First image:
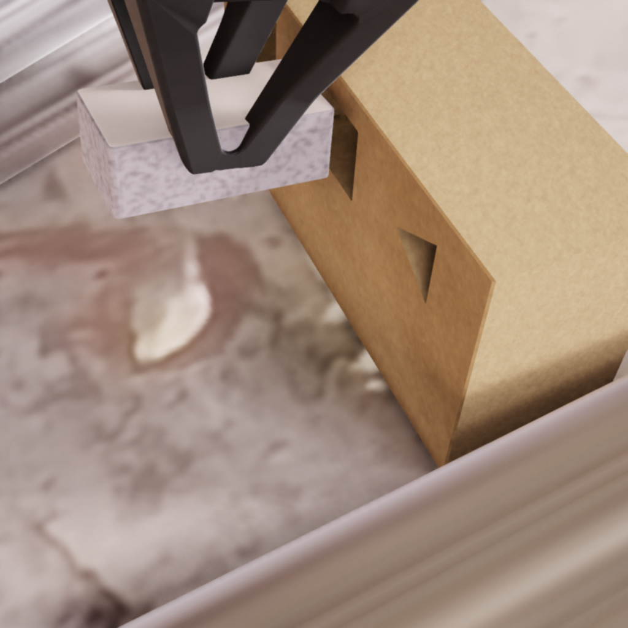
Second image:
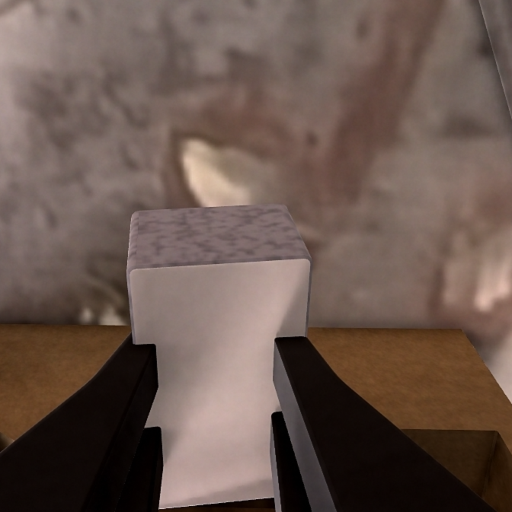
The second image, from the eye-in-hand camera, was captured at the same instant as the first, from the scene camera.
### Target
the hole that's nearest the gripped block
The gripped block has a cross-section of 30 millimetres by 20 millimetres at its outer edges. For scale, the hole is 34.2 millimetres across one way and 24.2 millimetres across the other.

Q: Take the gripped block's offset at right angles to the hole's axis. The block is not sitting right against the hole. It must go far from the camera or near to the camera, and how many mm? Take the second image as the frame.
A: Far from the camera, by 5.4 mm.

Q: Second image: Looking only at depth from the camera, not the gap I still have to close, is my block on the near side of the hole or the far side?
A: It's on the near side.

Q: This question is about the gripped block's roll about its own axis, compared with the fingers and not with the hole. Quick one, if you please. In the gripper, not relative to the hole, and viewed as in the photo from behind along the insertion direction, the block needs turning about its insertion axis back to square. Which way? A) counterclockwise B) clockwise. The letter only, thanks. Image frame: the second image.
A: B

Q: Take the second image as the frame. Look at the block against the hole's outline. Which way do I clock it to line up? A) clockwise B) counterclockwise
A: A

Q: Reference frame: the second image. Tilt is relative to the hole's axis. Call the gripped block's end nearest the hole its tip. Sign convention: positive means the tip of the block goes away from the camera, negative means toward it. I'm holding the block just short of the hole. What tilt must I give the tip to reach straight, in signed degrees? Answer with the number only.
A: -6

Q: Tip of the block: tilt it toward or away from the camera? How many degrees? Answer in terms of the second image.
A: Toward, 6°
